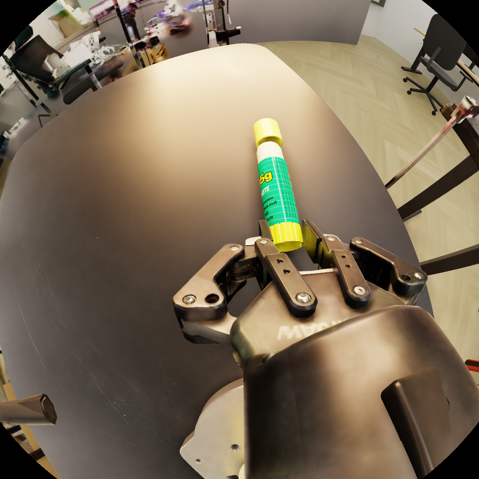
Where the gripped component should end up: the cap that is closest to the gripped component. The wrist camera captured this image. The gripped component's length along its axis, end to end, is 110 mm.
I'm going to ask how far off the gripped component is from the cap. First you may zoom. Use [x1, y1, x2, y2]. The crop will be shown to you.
[200, 100, 330, 230]
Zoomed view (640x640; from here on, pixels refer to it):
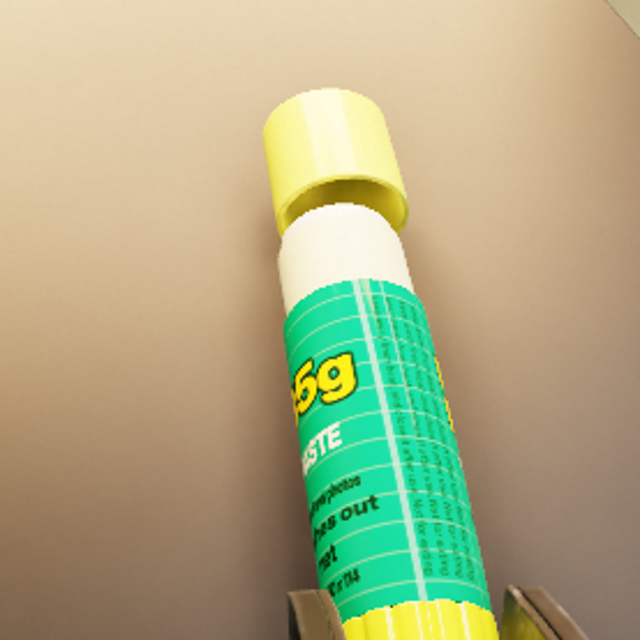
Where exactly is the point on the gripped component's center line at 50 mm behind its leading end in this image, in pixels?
x=374, y=426
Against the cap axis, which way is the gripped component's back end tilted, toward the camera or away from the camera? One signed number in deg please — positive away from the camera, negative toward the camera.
-4
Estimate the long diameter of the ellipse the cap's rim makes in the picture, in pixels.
123 px
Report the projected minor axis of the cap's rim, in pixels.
77 px
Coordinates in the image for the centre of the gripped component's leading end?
x=336, y=242
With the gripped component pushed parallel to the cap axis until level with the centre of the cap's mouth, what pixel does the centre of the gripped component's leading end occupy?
x=330, y=213
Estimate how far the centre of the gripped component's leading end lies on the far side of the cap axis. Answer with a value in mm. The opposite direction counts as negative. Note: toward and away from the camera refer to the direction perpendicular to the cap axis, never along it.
-2.9
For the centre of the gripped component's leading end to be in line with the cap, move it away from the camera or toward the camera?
away
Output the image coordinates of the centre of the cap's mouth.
x=343, y=219
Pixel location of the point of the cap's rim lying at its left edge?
x=283, y=230
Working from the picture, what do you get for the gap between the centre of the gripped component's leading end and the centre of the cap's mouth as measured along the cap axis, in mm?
8.7 mm
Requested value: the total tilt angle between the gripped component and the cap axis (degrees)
4°
